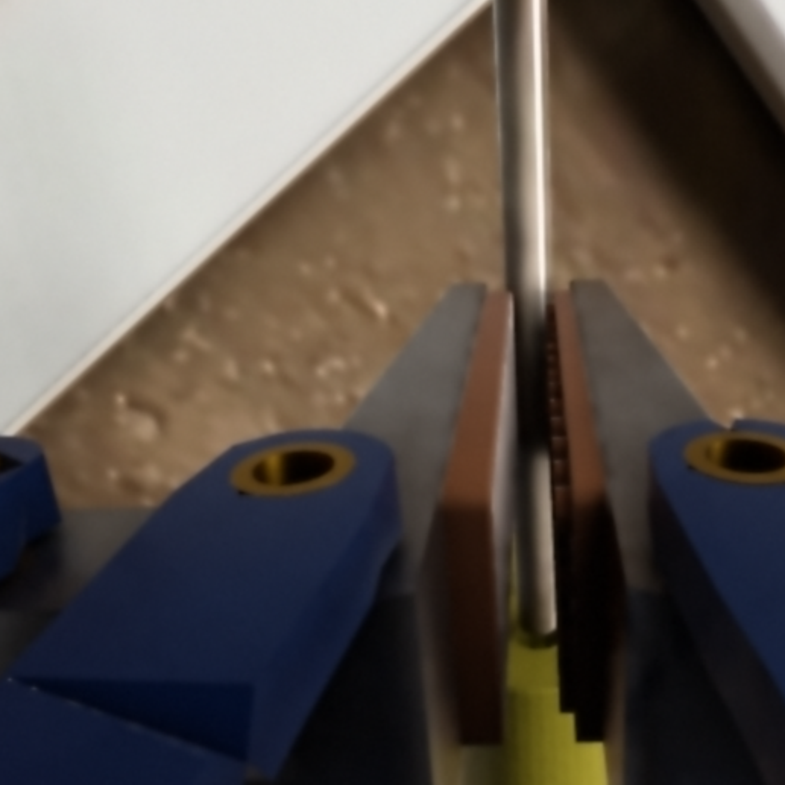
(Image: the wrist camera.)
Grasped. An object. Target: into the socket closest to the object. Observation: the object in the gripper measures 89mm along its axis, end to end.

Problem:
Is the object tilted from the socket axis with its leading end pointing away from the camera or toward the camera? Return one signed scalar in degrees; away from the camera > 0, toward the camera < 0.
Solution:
3
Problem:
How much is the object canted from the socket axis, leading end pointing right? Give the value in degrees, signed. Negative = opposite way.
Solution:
0
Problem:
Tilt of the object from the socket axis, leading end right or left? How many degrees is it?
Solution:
0°
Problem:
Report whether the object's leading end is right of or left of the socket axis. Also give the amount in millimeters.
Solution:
0.0 mm
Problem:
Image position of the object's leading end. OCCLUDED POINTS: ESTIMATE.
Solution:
(538, 624)
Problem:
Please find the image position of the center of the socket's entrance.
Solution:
(538, 635)
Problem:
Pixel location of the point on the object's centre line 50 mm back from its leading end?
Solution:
(527, 274)
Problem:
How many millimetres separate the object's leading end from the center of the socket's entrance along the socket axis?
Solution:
1.8 mm
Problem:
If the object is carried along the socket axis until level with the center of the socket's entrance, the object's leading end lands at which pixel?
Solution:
(538, 636)
